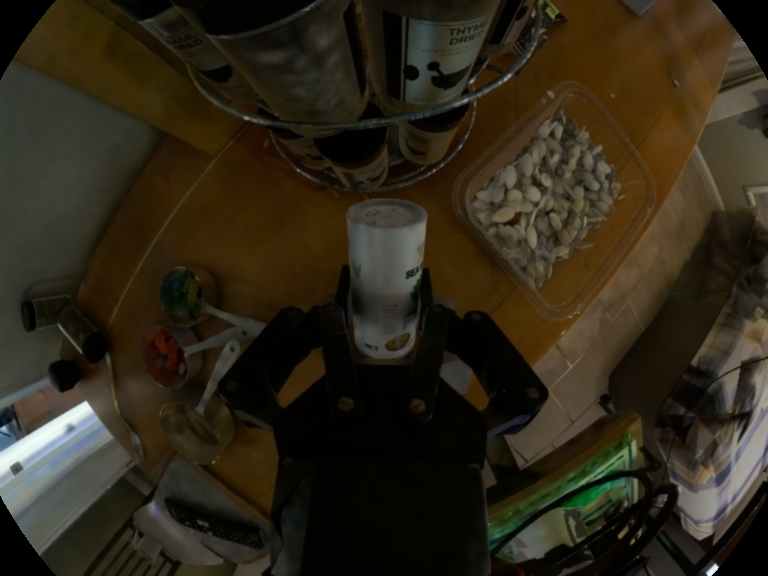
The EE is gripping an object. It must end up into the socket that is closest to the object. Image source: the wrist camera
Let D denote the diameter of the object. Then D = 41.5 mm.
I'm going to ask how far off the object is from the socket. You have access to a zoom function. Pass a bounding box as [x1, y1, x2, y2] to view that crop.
[280, 140, 530, 390]
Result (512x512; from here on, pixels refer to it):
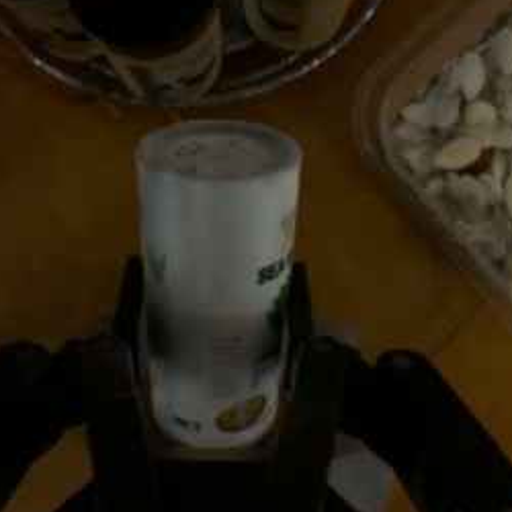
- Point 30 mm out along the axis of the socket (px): (217, 327)
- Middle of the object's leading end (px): (214, 407)
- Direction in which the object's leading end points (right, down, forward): [-0.01, 0.81, 0.59]
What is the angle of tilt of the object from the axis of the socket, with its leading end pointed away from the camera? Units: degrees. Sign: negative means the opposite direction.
4.2
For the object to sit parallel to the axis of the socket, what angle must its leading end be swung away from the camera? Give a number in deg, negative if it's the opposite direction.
-4.2
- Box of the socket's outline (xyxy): [150, 360, 283, 448]
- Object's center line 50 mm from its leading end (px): (216, 282)
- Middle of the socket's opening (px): (216, 400)
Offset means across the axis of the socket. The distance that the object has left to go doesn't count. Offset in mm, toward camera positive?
5.2 mm
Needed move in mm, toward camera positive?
-5.2 mm
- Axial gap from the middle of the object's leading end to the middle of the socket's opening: 1.6 mm
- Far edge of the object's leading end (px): (215, 365)
